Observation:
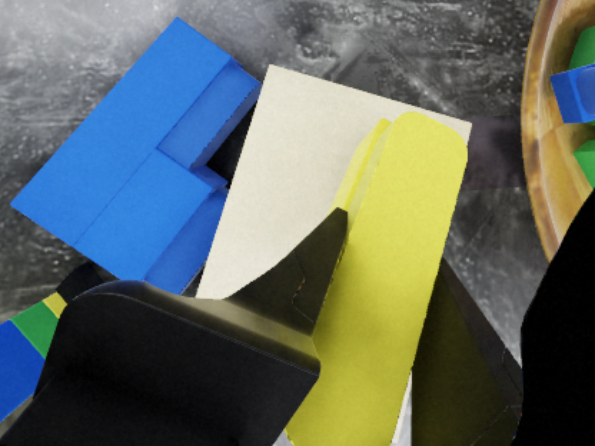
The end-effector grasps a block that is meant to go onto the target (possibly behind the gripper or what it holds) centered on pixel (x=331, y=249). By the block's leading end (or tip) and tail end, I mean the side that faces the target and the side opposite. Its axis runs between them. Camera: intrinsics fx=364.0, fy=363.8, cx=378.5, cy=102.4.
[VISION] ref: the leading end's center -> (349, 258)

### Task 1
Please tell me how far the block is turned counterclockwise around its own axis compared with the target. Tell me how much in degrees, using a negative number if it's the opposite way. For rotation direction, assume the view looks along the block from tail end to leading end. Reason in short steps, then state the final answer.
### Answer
Across its leading end, its midline runs from (297, 393) to (387, 158)
Matched to the target, that would run from (319, 399) to (370, 152)
So it's rolled about 10° clockwise
=> -10
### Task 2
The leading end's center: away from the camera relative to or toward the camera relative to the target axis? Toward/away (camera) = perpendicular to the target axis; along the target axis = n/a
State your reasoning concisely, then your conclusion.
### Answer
Leading end at (349, 258), target at (331, 249)
Gap along the axis ≈ 27.6 mm
Pushed straight on, it lands at (345, 240)
Its miss has a component of 6.8 px toward the camera
Scale that way ≈ 2.07 px/mm
Offset = 6.8 / 2.07 = 3.3 mm
=> toward
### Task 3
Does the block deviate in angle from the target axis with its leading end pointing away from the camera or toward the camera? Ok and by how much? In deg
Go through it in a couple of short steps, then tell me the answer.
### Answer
Leading end at (349, 258)
50 mm back along its center line: (385, 255)
If it were straight, that would be at (359, 316)
The difference has a component of 50.0 px toward the camera
At about 3.52 px/mm, that's 50.0 / 3.52 = 14.2 mm
Its tail end leans asin(14.2 / 50) = 16° that way, so its leading end points away from the camera
=> away, 16 deg
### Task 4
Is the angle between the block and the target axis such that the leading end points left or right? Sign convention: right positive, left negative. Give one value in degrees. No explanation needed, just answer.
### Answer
-11
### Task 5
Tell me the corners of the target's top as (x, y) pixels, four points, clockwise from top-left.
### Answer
(268, 63), (473, 122), (398, 444), (161, 402)
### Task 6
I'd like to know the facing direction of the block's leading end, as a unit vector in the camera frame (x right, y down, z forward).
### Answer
[-0.29, 0.39, 0.87]
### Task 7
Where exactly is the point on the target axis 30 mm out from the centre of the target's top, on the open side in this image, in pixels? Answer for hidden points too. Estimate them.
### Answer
(333, 271)
